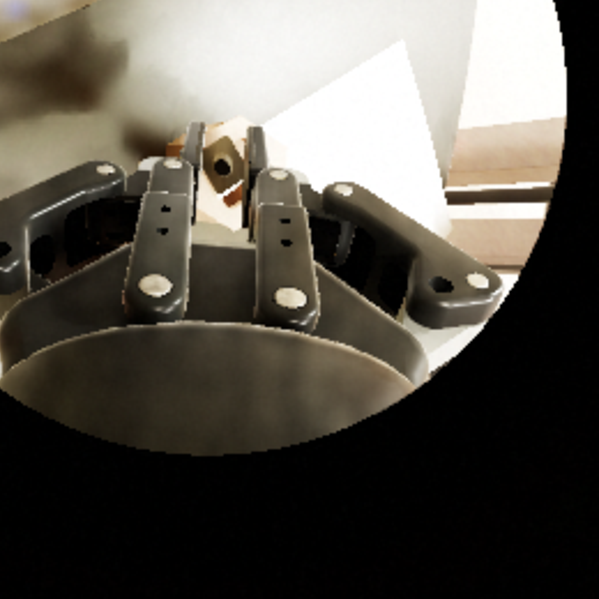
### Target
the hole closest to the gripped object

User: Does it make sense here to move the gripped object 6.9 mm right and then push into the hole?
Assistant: Not yet. Swing the gripped object's back end 4° right and 9° down in the image, pivoting on its leading end. Then make that move, and push it straight in.
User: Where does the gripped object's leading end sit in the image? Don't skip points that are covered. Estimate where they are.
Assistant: [221, 171]
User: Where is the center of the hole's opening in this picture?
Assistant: [237, 173]
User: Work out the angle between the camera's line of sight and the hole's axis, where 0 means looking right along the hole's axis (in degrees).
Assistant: 7
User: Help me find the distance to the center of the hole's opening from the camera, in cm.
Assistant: 20.9 cm
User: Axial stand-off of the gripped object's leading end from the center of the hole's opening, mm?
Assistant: Hard to tell from nearly end-on: roughly 0 to 11 mm. A look from the side would help.
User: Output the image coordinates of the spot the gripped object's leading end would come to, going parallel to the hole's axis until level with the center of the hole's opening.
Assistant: [219, 171]
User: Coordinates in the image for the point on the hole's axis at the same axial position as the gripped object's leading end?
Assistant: [239, 173]
